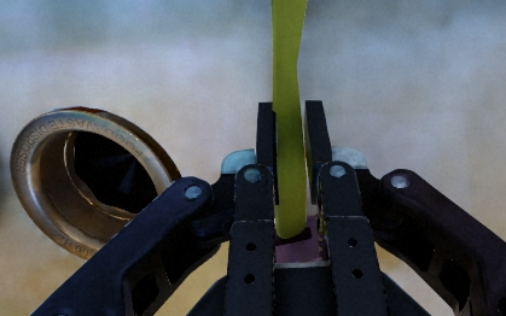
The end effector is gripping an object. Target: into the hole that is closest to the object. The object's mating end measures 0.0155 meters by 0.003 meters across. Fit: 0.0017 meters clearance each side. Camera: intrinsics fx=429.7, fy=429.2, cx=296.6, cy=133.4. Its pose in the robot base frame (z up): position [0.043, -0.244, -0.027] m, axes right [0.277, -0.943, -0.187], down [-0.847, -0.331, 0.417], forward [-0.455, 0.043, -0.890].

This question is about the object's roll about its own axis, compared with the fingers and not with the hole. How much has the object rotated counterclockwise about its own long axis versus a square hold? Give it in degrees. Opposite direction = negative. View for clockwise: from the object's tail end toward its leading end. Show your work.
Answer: Across its leading end, its midline runs from [280, 239] to [302, 231]
Square in the fingers, that would run from [279, 236] to [304, 235]
So it's rolled about 25° counterclockwise
Answer: 25
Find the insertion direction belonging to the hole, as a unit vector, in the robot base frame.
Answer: [-0.89, -0.30, -0.35]
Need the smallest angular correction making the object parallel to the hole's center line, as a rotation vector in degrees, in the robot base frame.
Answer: [6, -19, 1]
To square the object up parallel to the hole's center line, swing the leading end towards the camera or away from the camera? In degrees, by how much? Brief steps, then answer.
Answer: Leading end at [291, 235]
50 mm back along its center line: [288, 136]
If it were straight, that would be at [277, 163]
The difference has a component of 28.9 px away from the camera
At about 1.87 px/mm, that's 28.9 / 1.87 = 15.5 mm
Its tail end leans asin(15.5 / 50) = 18° that way, so its leading end points towards the camera
Answer: Away, 18°
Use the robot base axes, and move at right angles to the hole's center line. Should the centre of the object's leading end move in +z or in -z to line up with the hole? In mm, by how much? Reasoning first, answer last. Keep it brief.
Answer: Move right ≈ -0.2 mm, along [0.41, -0.85, -0.32]
Move away from the camera ≈ 0.1 mm, along [0.20, 0.43, -0.88]
z: -0.2 × -0.32 + 0.1 × -0.88 = 0.0 mm
Answer: 0.0 mm
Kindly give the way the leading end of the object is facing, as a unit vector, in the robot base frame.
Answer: [-0.95, -0.30, -0.01]
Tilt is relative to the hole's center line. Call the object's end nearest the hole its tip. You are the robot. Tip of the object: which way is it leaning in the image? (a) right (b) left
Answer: b
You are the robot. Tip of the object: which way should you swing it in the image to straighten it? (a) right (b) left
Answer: a
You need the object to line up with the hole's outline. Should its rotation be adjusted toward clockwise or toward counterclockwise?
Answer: It should be adjusted toward clockwise.
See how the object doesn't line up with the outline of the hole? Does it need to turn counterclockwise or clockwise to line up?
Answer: clockwise
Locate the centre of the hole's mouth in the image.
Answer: [291, 236]
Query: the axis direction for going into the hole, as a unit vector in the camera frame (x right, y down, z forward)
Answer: [0.10, 0.71, 0.70]
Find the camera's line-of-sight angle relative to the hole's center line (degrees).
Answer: 32°
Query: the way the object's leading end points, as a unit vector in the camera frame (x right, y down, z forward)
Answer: [0.02, 0.90, 0.43]
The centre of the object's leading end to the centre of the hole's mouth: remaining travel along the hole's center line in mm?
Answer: 0.9 mm
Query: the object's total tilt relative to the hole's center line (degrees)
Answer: 20°
